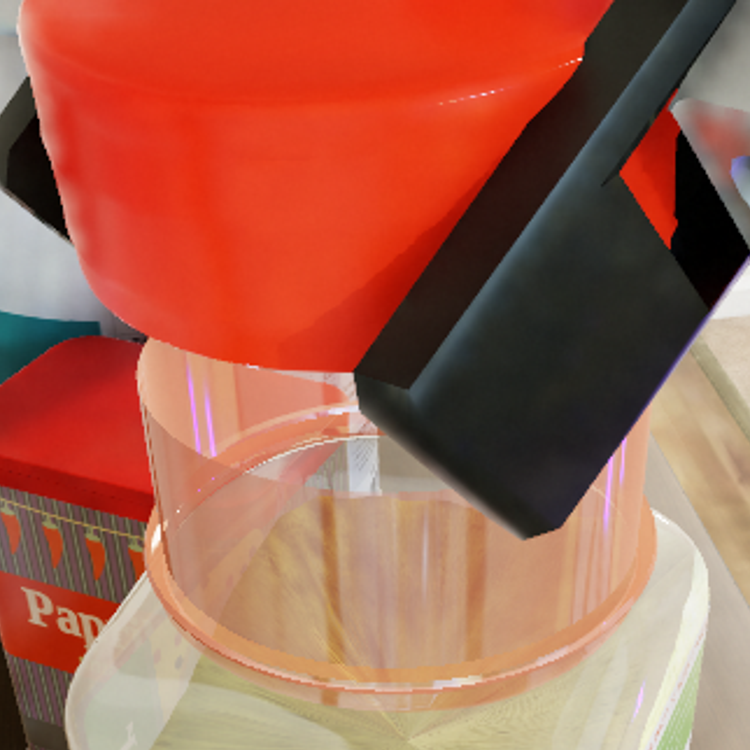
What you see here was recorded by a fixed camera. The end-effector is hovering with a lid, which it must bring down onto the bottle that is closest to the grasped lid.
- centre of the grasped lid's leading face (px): [393, 198]
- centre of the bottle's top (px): [401, 518]
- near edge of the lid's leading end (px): [400, 372]
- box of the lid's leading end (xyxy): [81, 67, 713, 374]
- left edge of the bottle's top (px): [142, 524]
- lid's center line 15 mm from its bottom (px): [372, 21]
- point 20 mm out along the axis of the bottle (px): [396, 338]
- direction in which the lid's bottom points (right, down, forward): [0.09, 0.71, 0.70]
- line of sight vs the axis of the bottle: 57 deg

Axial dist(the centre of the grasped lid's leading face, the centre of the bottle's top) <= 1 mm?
no
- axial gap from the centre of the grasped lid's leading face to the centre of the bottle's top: 33.3 mm
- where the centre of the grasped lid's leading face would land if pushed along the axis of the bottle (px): [401, 518]

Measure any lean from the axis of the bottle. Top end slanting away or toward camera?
toward

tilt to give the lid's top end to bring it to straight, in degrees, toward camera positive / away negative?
-5°

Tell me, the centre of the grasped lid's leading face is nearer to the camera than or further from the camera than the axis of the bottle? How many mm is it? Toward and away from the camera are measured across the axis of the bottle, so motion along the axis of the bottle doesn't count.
further, 0.1 mm

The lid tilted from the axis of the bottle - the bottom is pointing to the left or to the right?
right
